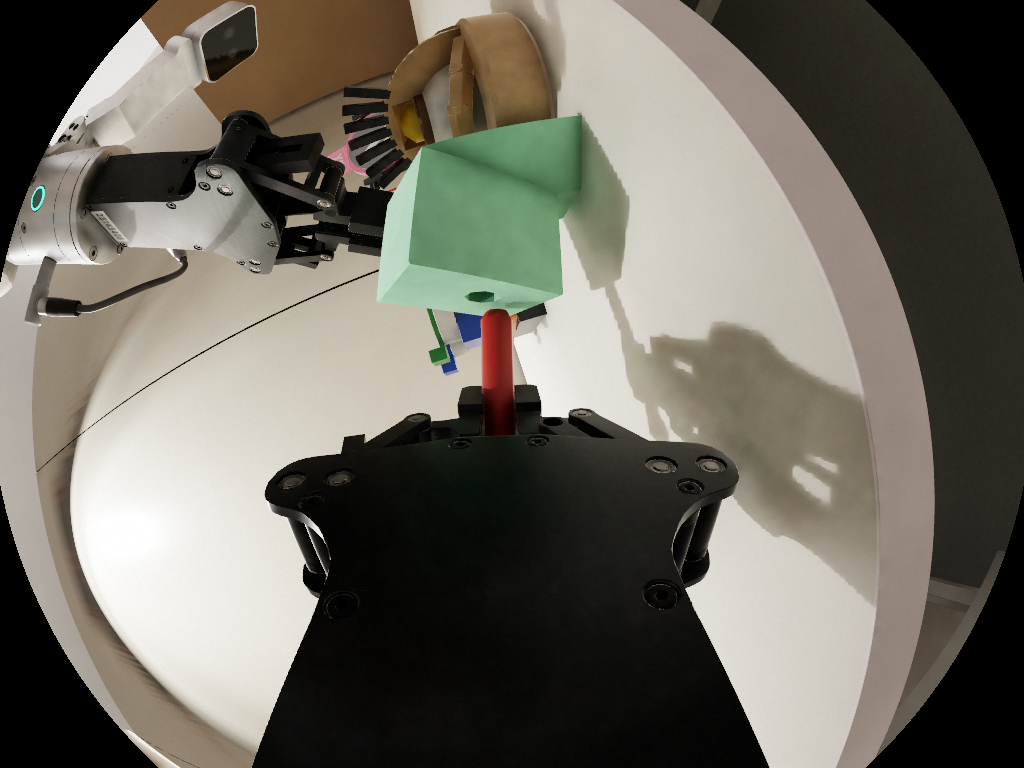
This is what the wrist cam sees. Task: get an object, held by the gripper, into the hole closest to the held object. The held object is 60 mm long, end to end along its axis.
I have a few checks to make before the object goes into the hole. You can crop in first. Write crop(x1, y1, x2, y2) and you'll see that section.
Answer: crop(430, 270, 580, 420)
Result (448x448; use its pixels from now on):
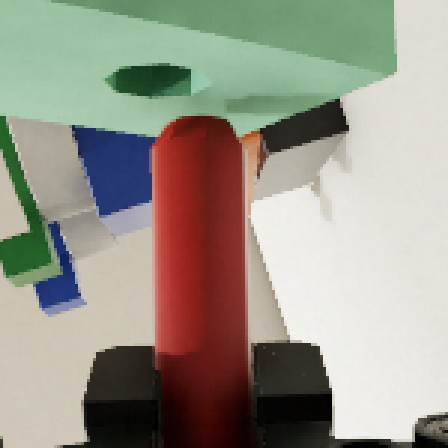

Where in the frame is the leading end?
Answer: (198, 124)

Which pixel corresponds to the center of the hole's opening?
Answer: (157, 81)

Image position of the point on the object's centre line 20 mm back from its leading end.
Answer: (202, 298)

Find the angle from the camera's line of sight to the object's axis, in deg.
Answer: 73°

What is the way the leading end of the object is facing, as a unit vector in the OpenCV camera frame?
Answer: [-0.03, -1.00, 0.10]

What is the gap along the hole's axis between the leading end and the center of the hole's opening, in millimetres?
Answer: 2 mm

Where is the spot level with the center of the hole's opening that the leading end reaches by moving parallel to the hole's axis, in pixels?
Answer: (198, 105)

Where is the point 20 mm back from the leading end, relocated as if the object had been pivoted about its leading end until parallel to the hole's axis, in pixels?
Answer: (199, 298)

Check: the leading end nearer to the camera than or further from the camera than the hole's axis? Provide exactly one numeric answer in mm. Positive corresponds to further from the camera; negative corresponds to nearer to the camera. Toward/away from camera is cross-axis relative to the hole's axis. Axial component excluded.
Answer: 9

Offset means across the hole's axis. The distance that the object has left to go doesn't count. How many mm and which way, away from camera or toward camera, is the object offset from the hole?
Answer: 9 mm away from the camera.

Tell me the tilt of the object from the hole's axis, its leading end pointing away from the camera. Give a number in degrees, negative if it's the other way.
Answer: 1
